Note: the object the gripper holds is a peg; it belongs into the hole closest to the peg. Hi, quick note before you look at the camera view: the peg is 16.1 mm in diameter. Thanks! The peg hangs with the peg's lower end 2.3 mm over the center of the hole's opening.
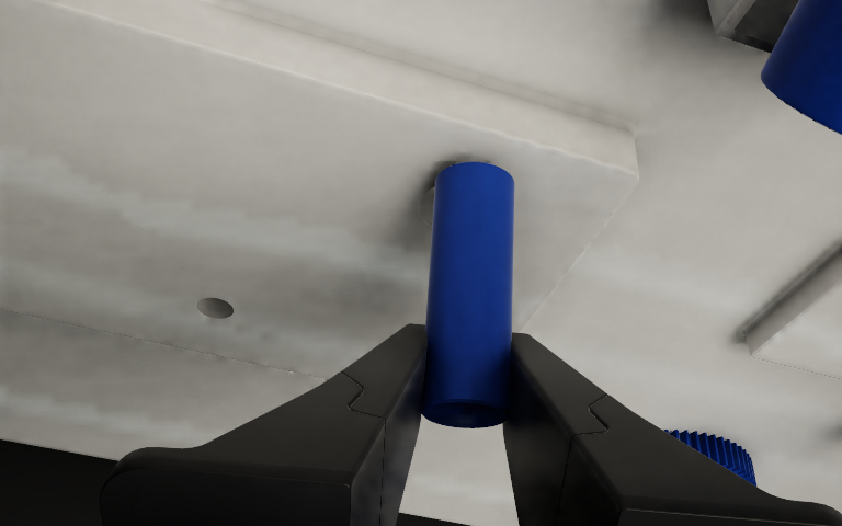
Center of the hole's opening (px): (458, 209)
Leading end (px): (474, 182)
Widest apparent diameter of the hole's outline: 79 px
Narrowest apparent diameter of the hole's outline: 52 px
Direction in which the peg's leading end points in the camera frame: [0.06, -0.89, 0.45]
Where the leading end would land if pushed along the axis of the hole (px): (475, 174)
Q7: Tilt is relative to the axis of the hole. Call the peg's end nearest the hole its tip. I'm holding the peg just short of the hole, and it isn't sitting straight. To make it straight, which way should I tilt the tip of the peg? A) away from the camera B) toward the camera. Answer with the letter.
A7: A
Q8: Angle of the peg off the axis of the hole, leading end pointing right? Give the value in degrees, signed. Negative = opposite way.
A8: 1
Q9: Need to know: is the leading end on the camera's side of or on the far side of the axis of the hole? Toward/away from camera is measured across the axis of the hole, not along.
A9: Camera's side
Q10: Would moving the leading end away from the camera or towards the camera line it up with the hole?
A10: Away
